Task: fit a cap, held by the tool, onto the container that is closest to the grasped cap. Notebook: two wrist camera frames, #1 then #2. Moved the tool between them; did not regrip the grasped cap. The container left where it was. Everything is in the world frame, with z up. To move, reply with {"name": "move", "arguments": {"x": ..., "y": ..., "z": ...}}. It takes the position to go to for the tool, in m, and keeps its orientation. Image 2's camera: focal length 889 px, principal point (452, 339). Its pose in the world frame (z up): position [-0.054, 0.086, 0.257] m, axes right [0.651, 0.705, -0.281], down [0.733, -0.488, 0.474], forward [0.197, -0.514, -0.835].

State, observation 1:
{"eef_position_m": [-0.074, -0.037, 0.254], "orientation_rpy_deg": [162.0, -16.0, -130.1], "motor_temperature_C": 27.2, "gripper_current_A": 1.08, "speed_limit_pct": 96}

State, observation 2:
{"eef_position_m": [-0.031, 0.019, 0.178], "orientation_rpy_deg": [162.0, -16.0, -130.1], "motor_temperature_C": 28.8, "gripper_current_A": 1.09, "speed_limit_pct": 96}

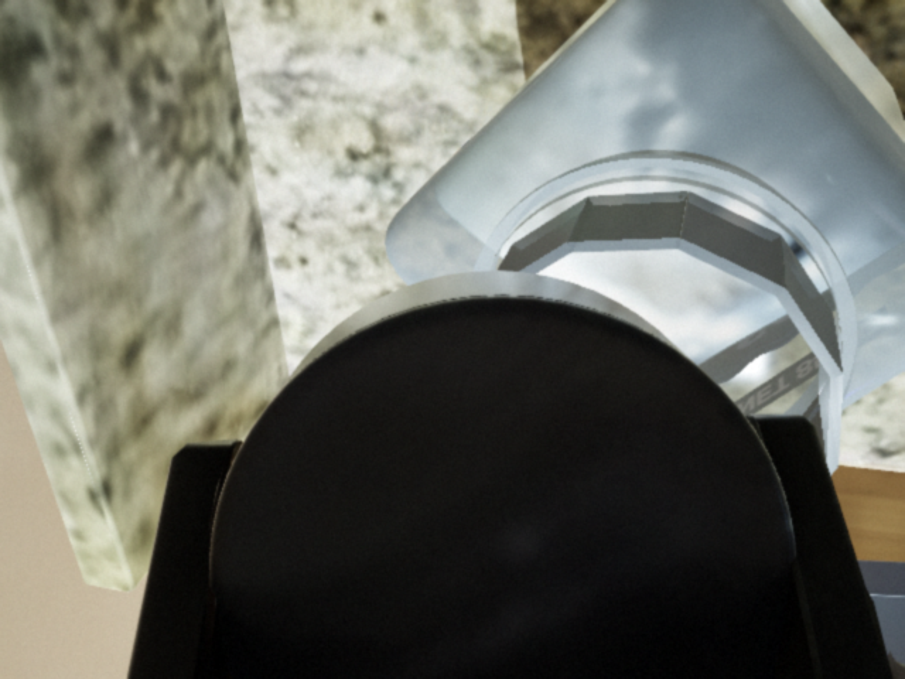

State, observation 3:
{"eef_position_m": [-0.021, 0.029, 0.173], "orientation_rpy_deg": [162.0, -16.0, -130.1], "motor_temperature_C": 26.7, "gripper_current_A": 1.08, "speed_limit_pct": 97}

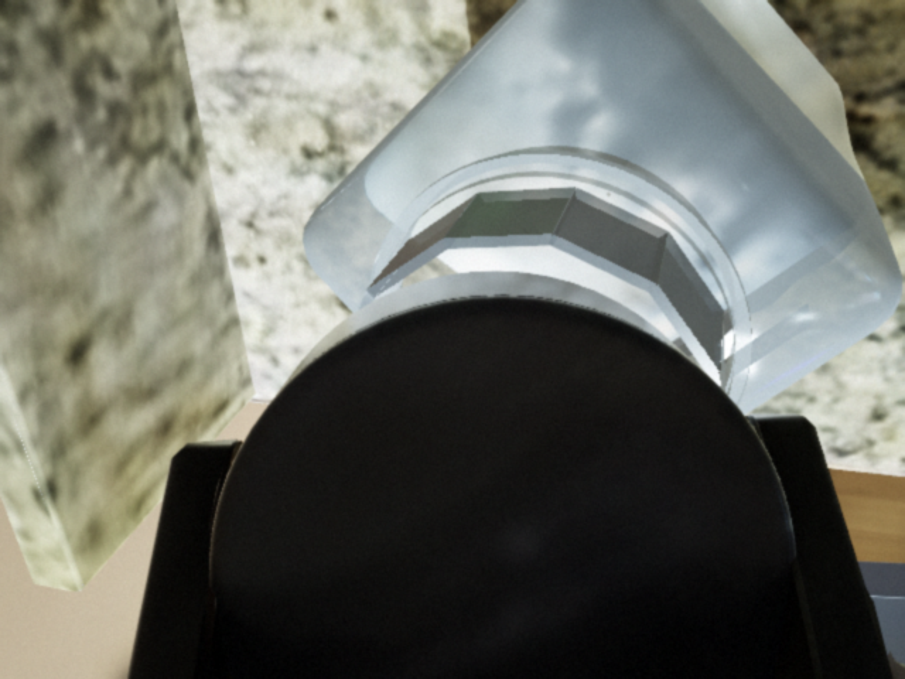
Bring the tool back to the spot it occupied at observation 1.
{"name": "move", "arguments": {"x": -0.074, "y": -0.037, "z": 0.254}}
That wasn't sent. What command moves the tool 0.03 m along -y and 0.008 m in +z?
{"name": "move", "arguments": {"x": -0.021, "y": -0.001, "z": 0.181}}
